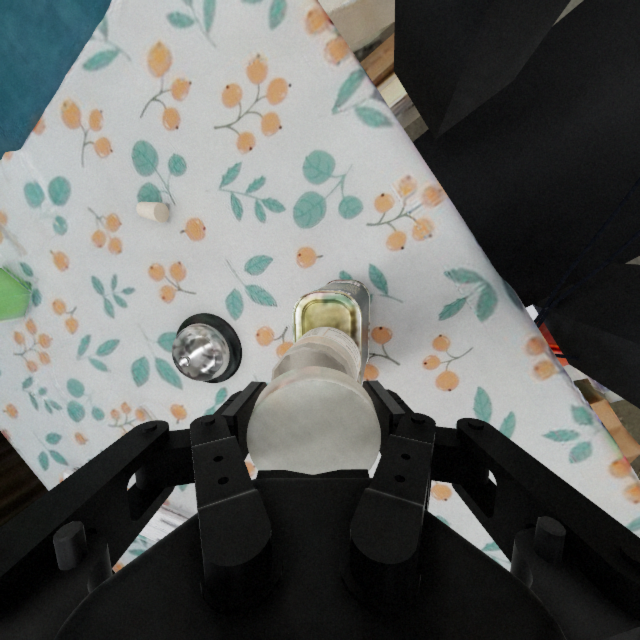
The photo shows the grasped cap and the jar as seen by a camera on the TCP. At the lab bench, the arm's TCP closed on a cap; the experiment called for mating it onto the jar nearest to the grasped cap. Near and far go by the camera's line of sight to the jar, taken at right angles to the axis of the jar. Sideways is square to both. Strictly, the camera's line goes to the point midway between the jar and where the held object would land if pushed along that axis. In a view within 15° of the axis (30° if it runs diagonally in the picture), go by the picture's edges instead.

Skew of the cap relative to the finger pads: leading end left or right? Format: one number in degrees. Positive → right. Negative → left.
0.2
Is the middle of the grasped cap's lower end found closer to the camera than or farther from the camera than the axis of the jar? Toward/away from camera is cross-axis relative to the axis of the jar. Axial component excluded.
closer
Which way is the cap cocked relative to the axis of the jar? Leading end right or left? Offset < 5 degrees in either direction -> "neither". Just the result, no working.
left
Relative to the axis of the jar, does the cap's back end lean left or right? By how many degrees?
12.8 degrees right
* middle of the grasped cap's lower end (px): (314, 423)
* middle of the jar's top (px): (309, 388)
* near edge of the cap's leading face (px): (340, 371)
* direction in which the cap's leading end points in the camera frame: [-0.01, -0.25, 0.97]
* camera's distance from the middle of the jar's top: 17.3 cm
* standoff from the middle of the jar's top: 36.8 mm
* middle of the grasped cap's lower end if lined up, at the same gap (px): (289, 423)
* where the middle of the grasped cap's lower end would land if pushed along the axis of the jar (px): (330, 387)
